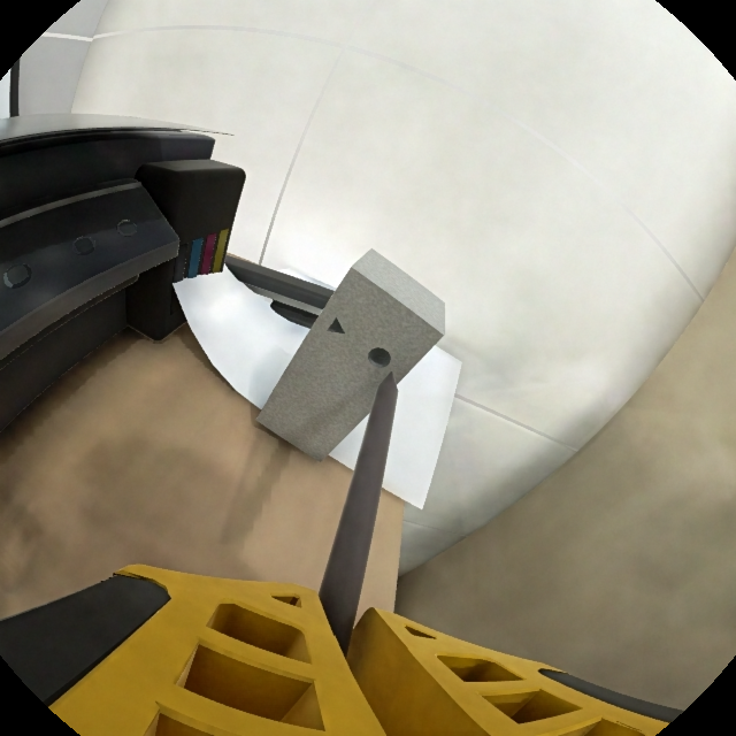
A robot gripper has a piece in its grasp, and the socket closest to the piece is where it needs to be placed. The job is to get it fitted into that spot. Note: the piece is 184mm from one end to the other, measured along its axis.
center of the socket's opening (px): (379, 357)
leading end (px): (391, 372)
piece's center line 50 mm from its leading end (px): (372, 459)
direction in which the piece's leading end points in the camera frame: [0.17, -0.48, 0.86]
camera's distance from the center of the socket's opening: 13.6 cm
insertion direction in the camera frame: [0.21, -0.52, 0.83]
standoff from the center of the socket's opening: 6 mm
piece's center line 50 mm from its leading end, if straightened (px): (364, 464)
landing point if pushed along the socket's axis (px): (393, 364)

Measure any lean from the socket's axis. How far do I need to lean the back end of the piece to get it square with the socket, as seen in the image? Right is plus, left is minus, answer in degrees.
-1.8°

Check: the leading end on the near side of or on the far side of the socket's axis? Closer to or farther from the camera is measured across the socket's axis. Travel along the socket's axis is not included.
far side

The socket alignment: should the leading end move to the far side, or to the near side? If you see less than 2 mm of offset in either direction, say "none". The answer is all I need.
none

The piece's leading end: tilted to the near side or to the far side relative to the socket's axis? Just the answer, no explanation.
far side

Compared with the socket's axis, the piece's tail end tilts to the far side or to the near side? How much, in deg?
near side, 3.3°
